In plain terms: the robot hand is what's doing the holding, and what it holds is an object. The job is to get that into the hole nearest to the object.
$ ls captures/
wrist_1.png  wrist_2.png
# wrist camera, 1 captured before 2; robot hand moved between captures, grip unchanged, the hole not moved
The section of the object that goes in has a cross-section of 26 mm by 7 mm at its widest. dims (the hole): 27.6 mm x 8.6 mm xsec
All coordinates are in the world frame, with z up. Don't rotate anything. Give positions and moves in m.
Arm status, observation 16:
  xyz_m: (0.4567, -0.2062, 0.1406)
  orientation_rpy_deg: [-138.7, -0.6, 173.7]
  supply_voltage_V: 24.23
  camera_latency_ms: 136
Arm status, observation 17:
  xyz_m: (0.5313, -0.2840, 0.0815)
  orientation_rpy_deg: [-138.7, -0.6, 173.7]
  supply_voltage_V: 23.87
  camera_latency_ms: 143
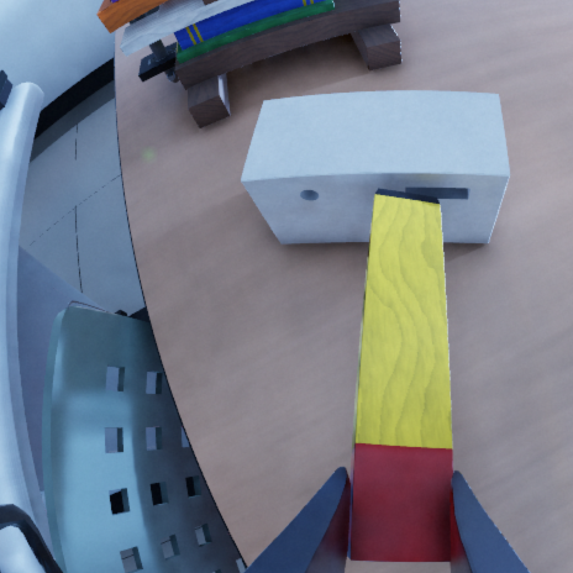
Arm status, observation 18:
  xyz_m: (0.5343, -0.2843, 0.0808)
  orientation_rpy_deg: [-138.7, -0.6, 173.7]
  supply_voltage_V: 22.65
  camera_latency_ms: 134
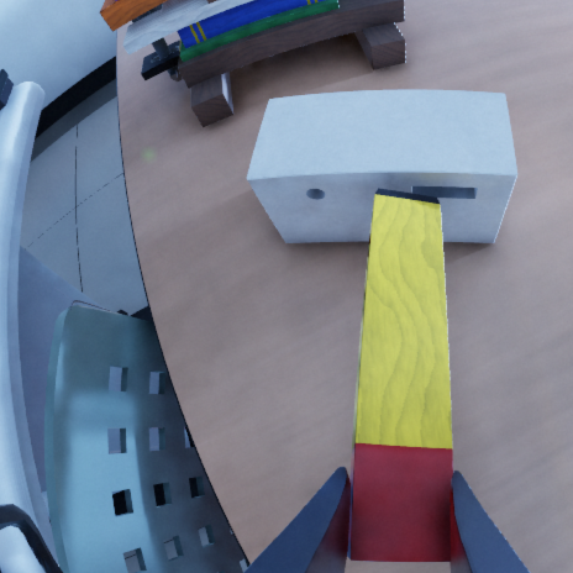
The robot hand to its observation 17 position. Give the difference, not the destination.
(-0.0030, 0.0003, 0.0007)
